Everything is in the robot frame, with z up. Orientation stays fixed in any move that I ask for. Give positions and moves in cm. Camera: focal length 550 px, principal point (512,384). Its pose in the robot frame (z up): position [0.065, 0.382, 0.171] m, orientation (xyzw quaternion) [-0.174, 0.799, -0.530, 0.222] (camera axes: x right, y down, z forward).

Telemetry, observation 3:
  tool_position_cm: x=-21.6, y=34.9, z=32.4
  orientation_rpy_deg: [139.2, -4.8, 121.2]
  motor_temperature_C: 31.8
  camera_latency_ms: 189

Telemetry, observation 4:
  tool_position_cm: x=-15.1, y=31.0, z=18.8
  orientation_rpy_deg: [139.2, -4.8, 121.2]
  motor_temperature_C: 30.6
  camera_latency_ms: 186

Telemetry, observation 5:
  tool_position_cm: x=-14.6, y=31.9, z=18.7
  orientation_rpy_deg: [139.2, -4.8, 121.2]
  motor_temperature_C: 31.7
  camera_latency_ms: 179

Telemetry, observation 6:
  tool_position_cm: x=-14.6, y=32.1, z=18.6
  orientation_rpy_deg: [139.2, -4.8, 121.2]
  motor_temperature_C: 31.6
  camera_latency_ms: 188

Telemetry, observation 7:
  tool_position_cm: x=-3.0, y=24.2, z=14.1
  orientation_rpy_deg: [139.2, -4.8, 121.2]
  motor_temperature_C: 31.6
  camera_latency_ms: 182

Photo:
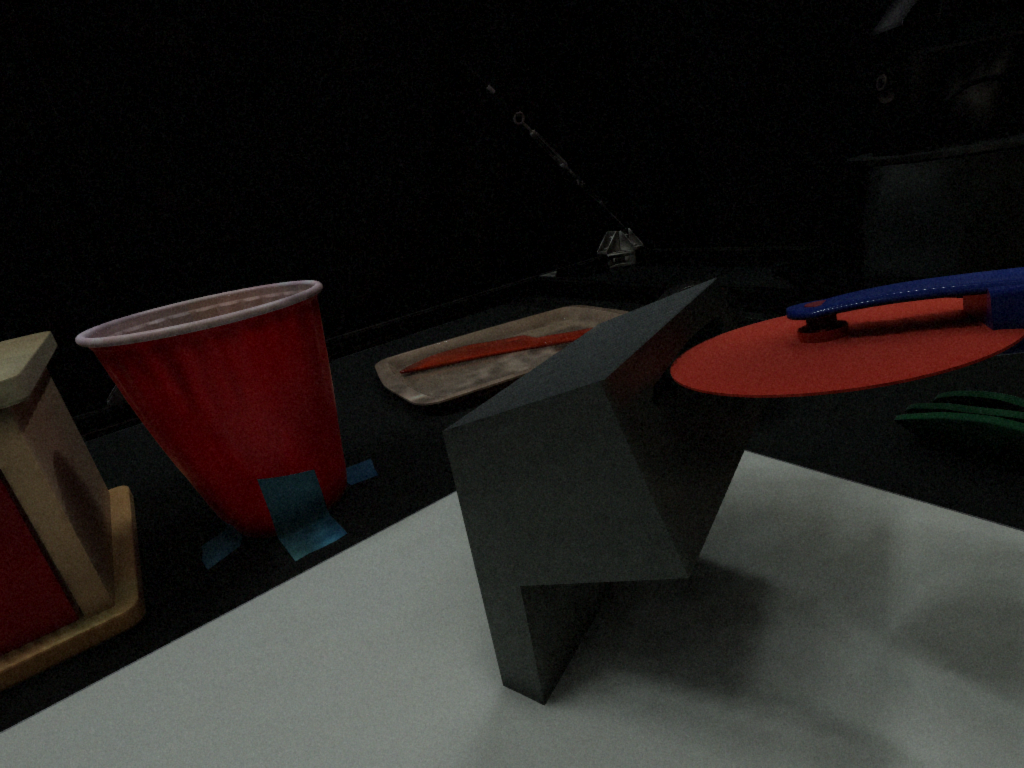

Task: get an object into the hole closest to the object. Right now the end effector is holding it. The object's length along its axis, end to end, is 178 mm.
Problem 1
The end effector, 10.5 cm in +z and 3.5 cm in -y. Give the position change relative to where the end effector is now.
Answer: x=0.0, y=-3.5, z=10.5
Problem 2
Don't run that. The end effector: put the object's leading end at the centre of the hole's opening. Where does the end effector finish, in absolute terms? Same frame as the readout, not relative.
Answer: x=-3.0, y=22.3, z=13.8
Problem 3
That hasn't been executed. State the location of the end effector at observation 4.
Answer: x=-15.1, y=31.0, z=18.8
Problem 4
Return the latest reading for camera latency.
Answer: 182 ms
